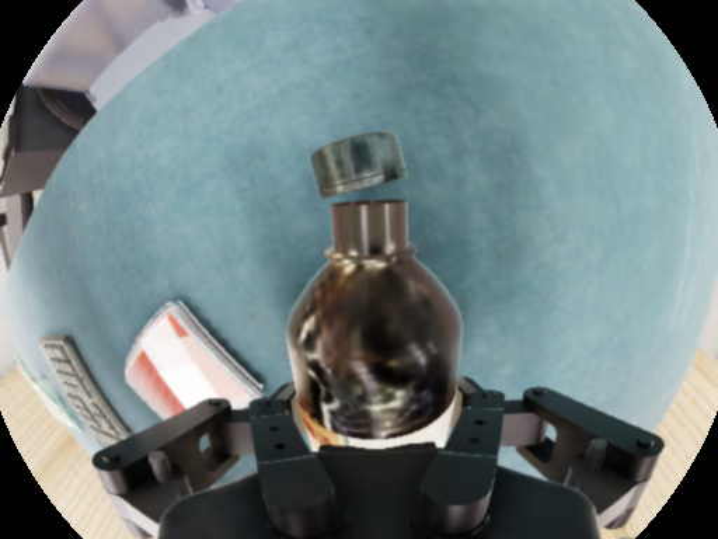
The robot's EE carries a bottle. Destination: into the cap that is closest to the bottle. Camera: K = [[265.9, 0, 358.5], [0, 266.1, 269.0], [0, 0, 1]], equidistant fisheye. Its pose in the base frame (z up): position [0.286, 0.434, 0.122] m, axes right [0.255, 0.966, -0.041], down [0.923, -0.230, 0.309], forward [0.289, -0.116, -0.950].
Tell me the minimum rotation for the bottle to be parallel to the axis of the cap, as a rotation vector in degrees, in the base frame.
[0, 0, 11]
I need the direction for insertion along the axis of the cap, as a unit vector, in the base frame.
[-1.00, 0.00, 0.00]
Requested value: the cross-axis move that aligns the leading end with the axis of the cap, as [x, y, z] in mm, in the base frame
[0.0, -0.3, -2.4]
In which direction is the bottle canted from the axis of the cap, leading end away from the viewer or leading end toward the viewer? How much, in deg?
0°
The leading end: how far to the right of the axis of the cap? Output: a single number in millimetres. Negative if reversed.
0.3
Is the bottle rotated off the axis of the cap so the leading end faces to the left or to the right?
right
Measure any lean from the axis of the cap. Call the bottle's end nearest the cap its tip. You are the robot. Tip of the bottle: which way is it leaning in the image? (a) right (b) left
a
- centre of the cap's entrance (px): (363, 188)
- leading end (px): (368, 202)
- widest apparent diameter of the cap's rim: 83 px
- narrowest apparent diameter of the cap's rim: 1 px
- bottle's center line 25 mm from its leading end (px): (372, 275)
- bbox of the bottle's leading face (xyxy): [330, 199, 406, 205]
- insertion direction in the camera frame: [-0.25, -0.92, -0.29]
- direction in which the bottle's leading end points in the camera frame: [-0.06, -0.95, -0.30]
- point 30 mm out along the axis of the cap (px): (385, 271)
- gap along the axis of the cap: 4.8 mm
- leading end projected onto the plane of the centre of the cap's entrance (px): (364, 187)
